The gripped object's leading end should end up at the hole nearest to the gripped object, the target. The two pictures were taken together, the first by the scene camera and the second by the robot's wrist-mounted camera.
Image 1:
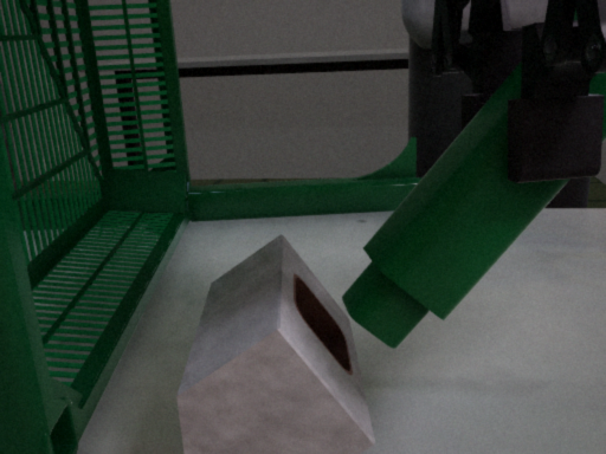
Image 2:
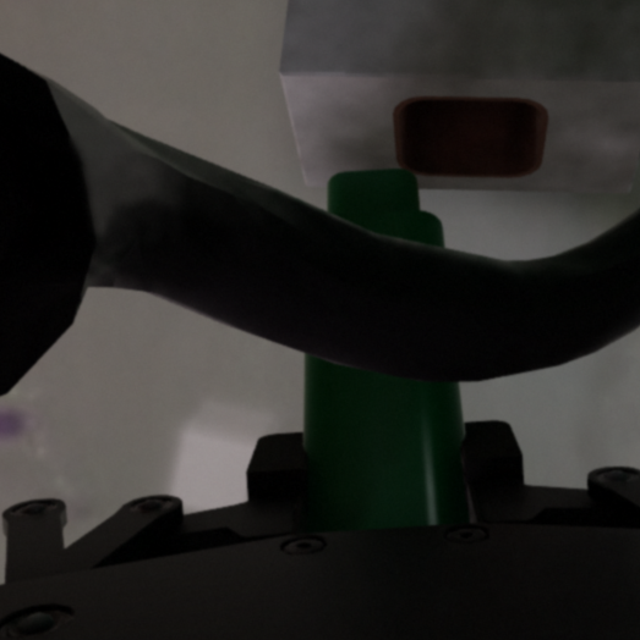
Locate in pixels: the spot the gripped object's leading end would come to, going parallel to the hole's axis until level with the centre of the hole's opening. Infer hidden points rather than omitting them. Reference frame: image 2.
(377, 135)
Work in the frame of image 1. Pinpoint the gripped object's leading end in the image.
(367, 323)
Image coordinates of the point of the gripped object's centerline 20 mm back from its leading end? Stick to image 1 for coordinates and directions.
(417, 265)
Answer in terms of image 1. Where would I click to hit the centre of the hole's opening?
(322, 322)
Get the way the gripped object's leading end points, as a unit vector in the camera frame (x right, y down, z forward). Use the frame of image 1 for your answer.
[-0.63, 0.77, 0.13]
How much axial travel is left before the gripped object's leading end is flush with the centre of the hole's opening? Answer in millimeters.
13.6 mm
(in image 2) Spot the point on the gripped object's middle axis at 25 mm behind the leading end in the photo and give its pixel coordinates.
(378, 308)
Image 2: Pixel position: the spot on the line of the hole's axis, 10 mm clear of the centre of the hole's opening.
(468, 185)
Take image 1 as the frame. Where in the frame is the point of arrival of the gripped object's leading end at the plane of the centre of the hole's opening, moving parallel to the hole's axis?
(324, 351)
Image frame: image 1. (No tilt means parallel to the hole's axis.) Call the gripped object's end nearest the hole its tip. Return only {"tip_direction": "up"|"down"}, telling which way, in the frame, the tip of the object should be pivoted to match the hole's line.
{"tip_direction": "up"}
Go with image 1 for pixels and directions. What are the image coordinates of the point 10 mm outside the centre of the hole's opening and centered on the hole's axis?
(350, 303)
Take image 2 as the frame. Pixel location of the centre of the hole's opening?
(469, 139)
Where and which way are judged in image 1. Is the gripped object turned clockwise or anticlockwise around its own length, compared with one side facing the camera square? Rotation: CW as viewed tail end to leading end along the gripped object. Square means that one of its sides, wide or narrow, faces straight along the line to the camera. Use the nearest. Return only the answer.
anticlockwise
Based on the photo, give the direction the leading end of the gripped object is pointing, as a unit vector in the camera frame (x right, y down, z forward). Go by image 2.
[-0.06, -0.71, 0.70]
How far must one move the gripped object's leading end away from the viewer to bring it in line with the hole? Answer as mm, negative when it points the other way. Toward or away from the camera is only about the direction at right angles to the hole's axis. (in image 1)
+15.9
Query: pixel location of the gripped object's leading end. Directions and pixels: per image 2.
(373, 198)
